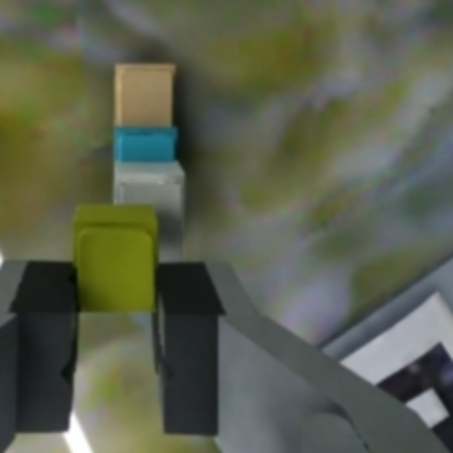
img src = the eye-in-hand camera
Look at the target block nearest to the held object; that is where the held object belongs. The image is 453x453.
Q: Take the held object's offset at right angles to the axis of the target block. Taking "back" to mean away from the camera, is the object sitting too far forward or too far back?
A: too far forward

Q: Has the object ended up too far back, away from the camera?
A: No

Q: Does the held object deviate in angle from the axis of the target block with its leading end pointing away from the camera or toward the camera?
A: Away

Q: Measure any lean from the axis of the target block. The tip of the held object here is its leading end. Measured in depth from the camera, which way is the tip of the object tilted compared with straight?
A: Away from the camera

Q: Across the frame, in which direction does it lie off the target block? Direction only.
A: left

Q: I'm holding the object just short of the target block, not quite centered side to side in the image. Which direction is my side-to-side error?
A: Leftward.

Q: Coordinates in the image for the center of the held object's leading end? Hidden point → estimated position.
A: (115, 243)

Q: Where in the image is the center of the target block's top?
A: (151, 231)

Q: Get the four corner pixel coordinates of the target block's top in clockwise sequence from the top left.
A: (120, 181), (182, 181), (181, 281), (119, 281)

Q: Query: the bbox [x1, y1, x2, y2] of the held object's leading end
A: [76, 203, 153, 284]

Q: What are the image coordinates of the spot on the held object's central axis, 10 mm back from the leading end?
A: (116, 267)

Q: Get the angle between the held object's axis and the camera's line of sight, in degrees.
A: 22 degrees

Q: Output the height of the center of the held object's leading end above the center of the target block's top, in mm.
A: 5.5 mm

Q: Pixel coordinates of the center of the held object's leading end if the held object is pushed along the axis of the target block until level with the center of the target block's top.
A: (114, 230)
